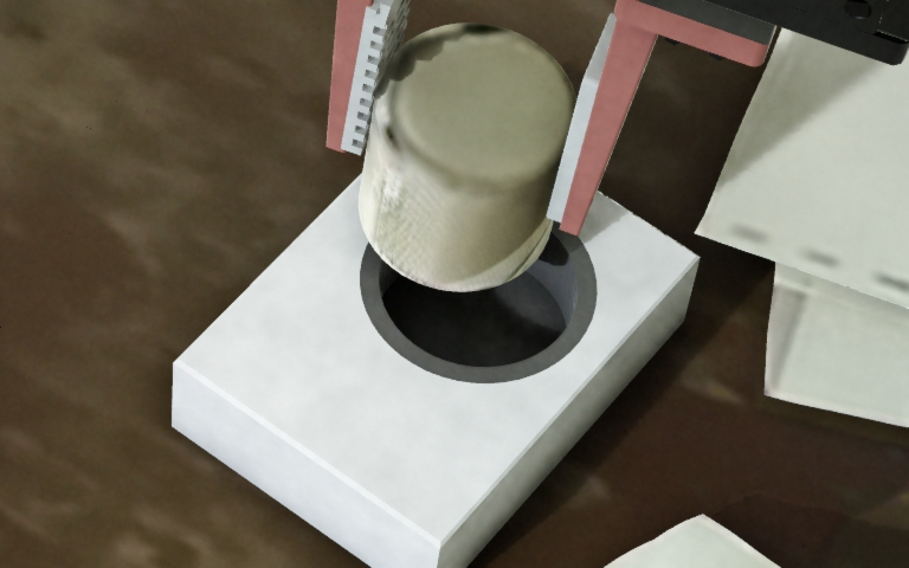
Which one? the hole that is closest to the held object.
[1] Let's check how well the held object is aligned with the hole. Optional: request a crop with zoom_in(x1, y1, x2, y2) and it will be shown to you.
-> zoom_in(260, 0, 720, 460)
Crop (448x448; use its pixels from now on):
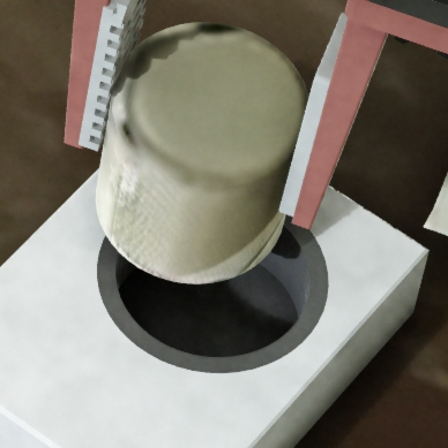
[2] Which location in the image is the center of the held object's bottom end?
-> [189, 206]
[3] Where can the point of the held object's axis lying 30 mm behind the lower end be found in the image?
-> [207, 122]
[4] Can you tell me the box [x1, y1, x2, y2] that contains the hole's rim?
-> [115, 196, 309, 357]
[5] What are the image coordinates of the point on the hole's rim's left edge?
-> [116, 260]
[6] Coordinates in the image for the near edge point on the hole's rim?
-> [201, 355]
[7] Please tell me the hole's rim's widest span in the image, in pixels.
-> 195 px
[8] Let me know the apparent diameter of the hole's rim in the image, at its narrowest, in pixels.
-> 159 px
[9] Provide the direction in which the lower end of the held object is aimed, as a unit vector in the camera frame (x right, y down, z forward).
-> [-0.11, 0.52, 0.85]
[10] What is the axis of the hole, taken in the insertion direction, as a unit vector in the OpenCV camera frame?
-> [-0.08, 0.56, 0.82]
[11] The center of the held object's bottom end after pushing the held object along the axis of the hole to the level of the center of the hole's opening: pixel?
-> [187, 222]
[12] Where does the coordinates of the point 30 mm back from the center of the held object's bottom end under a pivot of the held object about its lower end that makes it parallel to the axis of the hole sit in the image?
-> [202, 115]
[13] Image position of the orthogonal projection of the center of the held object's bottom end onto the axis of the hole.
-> [215, 259]
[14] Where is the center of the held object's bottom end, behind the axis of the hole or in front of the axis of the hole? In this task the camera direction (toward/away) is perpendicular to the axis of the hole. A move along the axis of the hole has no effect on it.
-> Behind
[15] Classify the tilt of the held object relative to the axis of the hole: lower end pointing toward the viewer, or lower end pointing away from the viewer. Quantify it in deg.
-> Away, 3°
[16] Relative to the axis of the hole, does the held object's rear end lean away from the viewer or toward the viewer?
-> Toward
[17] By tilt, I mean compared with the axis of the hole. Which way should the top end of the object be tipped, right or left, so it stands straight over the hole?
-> It should be tipped left.
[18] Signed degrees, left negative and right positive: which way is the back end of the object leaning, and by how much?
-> +2°
